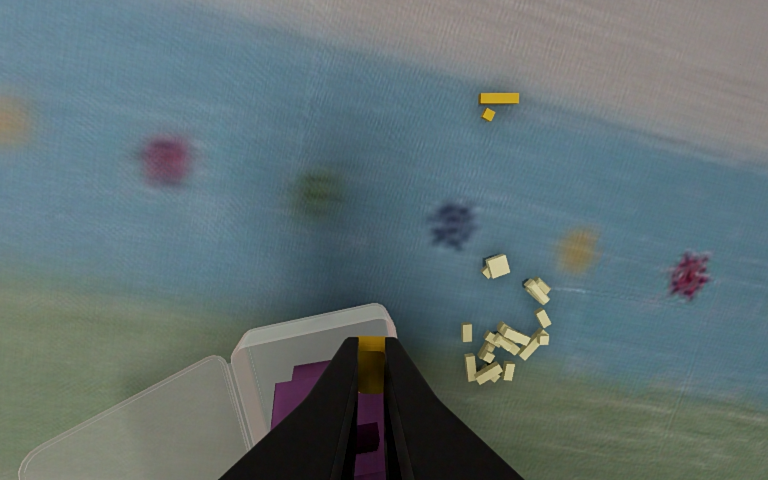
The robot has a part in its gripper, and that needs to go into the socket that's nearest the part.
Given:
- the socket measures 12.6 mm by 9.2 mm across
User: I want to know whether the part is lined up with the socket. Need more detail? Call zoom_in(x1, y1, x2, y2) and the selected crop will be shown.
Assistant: zoom_in(300, 300, 480, 480)
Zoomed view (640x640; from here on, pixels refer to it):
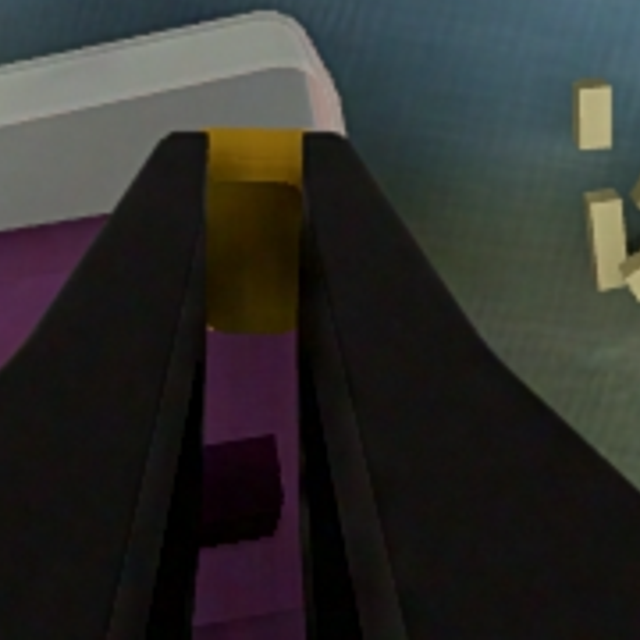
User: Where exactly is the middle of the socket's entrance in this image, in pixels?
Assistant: (203, 495)
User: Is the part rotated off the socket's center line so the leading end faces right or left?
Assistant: Left
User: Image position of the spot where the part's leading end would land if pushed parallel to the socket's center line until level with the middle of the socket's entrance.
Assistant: (273, 468)
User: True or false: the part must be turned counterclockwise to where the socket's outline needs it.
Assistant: True
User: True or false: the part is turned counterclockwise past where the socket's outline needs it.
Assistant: False
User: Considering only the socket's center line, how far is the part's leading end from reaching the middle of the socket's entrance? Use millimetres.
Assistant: 18 mm
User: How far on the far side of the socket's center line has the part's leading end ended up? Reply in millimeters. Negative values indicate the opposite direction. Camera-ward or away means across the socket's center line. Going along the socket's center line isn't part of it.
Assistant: 1
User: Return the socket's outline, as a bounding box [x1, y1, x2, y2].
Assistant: [122, 433, 282, 557]
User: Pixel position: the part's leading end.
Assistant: (253, 315)
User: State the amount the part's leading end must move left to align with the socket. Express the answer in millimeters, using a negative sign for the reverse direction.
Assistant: 6
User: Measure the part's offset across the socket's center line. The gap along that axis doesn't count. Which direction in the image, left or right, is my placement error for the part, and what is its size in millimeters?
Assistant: Right, 6 mm
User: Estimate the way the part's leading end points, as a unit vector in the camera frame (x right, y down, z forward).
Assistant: [-0.03, 0.88, 0.48]
